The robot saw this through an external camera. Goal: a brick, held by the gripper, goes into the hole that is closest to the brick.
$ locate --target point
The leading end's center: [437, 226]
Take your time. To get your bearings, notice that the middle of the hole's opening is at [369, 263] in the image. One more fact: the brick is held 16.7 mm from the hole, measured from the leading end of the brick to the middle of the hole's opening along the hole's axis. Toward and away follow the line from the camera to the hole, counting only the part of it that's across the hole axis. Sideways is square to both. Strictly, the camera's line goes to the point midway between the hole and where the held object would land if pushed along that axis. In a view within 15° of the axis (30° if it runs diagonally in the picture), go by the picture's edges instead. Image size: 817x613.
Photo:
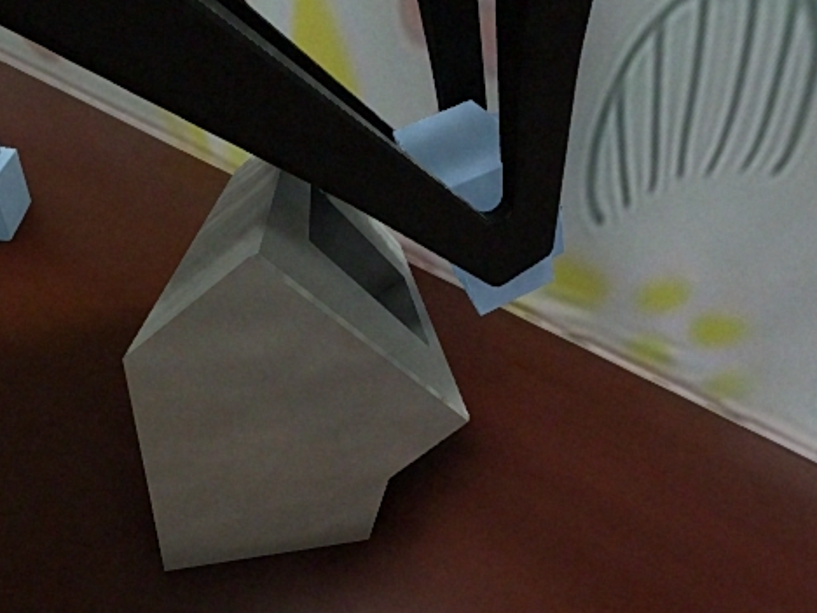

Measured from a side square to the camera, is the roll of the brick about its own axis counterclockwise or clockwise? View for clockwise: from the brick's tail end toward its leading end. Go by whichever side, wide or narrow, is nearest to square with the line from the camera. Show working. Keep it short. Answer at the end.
Across its leading end, its midline runs from [409, 158] to [457, 277]
Square to the camera, that would run from [404, 154] to [466, 290]
So it's rolled about 32° counterclockwise
Final answer: counterclockwise
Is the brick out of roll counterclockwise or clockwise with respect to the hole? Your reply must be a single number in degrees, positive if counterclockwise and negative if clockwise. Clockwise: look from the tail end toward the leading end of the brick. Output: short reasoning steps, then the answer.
Across its leading end, its midline runs from [409, 158] to [457, 277]
Matched to the hole, that would run from [407, 154] to [460, 281]
So it's rolled about 8° counterclockwise
Final answer: 8
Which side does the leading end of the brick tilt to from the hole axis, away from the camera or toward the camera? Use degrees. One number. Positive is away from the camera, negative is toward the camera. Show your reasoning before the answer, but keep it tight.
If it were straight, the brick would be seen about 88° from end-on
It's seen about 95° from end-on
Its tail end leans 95 - 88 = 7° away from the camera, so its leading end points toward the camera
Final answer: -7
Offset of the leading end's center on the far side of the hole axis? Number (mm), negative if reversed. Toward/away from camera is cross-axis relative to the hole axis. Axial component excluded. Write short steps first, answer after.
Leading end at [437, 226], hole at [369, 263]
Gap along the axis ≈ 16.7 mm
Pushed straight in, it lands at [378, 271]
Its miss has a component of 1.5 px away from the camera
Scale that way ≈ 1.03 px/mm
Offset = 1.5 / 1.03 = 1.5 mm
Final answer: 1.5
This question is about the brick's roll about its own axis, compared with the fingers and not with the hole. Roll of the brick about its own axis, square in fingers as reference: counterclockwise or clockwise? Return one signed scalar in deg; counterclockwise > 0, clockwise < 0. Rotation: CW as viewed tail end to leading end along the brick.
6
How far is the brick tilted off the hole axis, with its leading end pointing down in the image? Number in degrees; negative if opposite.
-13
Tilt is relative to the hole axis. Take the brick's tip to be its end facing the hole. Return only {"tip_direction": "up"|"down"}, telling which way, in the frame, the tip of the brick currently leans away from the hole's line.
{"tip_direction": "up"}
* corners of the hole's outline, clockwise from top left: [310, 181], [404, 276], [430, 348], [308, 240]
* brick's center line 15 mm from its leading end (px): [497, 198]
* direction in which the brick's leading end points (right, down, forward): [-0.89, 0.44, -0.11]
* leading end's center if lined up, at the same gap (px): [429, 216]
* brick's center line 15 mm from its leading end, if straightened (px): [491, 184]
